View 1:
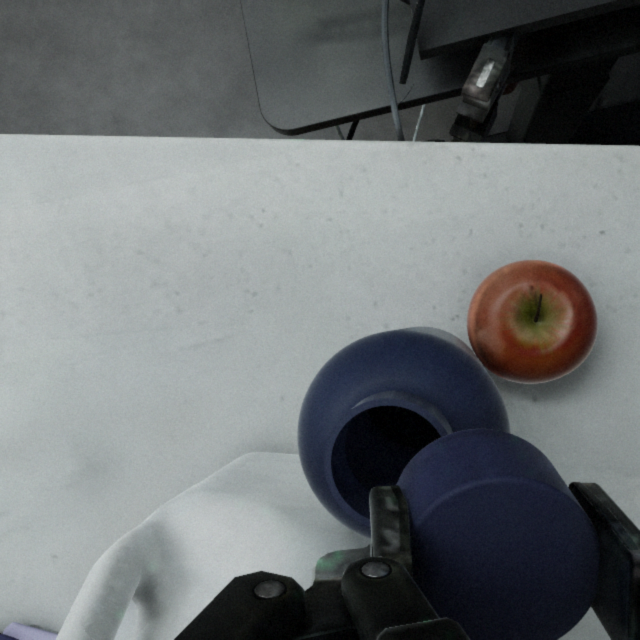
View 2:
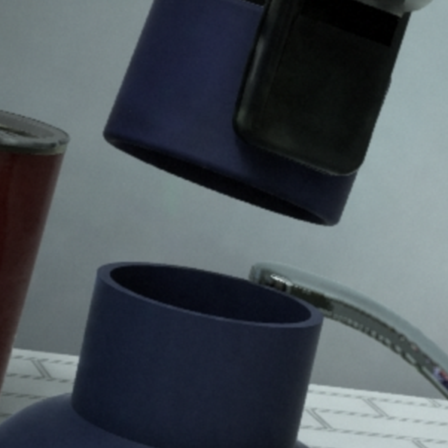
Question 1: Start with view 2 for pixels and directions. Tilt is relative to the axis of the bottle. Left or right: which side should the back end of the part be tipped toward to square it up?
Left
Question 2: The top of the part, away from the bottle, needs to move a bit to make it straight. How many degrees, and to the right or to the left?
9° to the left
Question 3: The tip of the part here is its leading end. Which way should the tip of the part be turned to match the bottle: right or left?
Right
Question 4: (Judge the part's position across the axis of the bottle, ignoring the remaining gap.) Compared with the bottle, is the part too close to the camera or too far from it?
Too far
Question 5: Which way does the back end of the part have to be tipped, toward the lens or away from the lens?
Toward the lens
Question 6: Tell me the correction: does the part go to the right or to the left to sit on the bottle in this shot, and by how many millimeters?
To the right, 2 millimeters
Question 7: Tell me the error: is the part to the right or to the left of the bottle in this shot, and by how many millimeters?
To the left, 2 millimeters
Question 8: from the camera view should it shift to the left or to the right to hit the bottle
to the right
